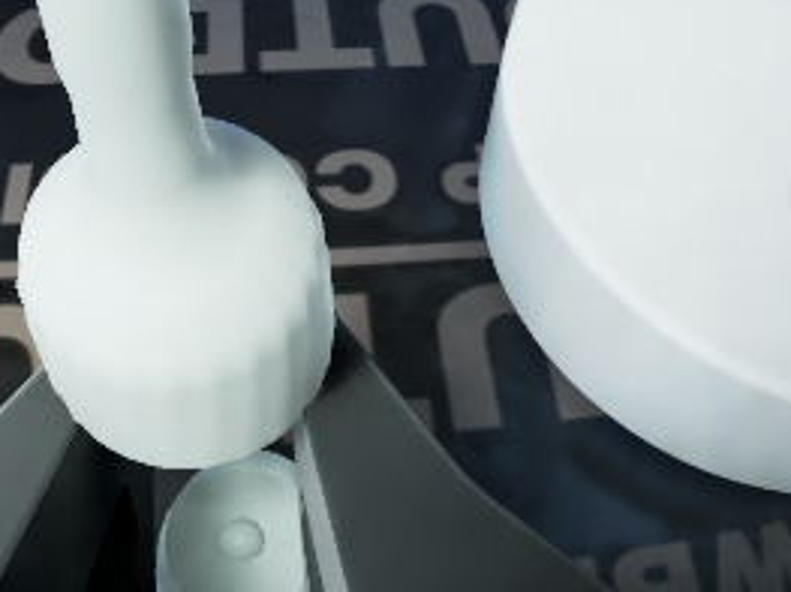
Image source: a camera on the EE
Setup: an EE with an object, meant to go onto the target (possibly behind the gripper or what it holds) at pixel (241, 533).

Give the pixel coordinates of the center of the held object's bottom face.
(189, 335)

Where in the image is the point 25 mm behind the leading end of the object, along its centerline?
(125, 60)

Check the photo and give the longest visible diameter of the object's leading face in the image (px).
286 px

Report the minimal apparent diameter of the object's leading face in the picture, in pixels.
253 px

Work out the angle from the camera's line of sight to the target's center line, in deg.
19.6°

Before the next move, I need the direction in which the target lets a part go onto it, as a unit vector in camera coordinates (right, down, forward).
[0.01, 0.69, 0.72]

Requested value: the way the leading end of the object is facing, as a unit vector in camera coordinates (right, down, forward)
[0.02, 0.63, 0.78]

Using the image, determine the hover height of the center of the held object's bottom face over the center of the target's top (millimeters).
26.2 mm

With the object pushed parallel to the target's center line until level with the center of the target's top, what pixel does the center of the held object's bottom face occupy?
(216, 491)

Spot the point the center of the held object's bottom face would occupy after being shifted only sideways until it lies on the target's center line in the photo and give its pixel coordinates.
(223, 390)

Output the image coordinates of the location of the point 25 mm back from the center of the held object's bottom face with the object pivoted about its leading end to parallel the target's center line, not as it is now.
(143, 25)

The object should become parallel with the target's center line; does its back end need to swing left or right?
Right

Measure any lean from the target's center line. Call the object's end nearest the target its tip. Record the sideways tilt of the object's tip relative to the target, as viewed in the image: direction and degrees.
Right, 2.0°

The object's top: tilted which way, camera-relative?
Toward the camera.

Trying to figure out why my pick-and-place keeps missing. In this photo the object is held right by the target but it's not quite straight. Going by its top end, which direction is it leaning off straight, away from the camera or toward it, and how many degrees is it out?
Toward the camera, 4.7°

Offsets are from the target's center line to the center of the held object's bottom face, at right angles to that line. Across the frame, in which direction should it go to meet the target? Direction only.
right

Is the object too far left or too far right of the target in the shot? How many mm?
Left, 1.6 mm

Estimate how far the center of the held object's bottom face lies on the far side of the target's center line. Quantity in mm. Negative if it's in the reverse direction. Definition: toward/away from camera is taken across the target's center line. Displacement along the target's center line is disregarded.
+4.2

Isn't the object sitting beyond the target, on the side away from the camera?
Yes
